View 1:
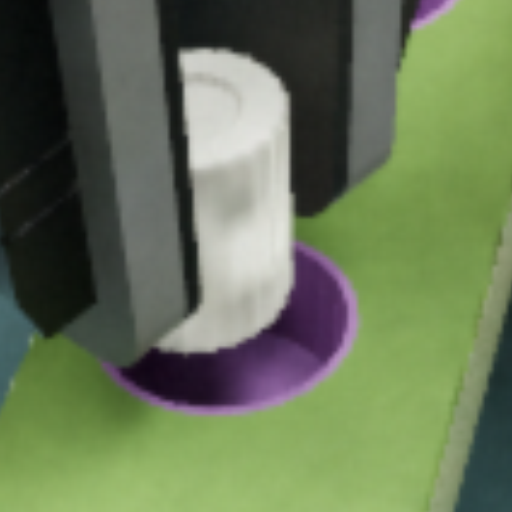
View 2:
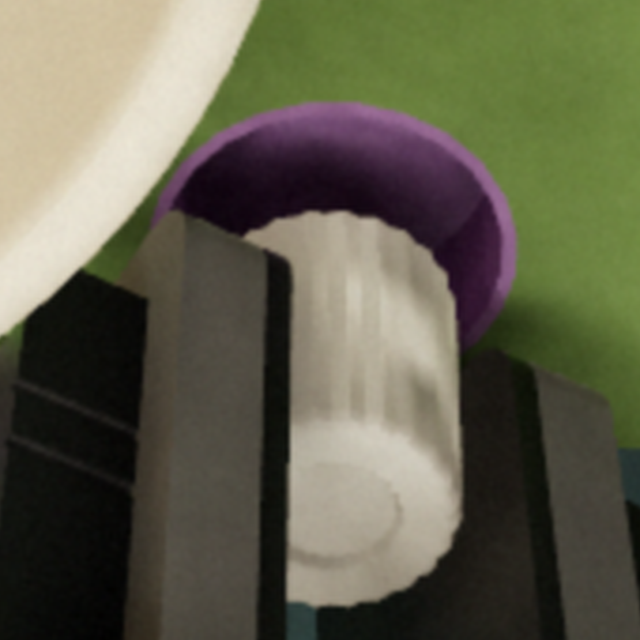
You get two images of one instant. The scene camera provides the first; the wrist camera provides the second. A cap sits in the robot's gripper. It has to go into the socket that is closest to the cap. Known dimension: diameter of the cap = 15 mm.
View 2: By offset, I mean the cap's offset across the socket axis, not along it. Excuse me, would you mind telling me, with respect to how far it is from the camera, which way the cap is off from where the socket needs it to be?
Too far from the camera
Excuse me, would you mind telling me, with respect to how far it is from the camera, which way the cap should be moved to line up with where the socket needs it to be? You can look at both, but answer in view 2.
Nearer the camera
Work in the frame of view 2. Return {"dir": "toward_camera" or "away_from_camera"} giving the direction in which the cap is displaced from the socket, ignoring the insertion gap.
{"dir": "away_from_camera"}
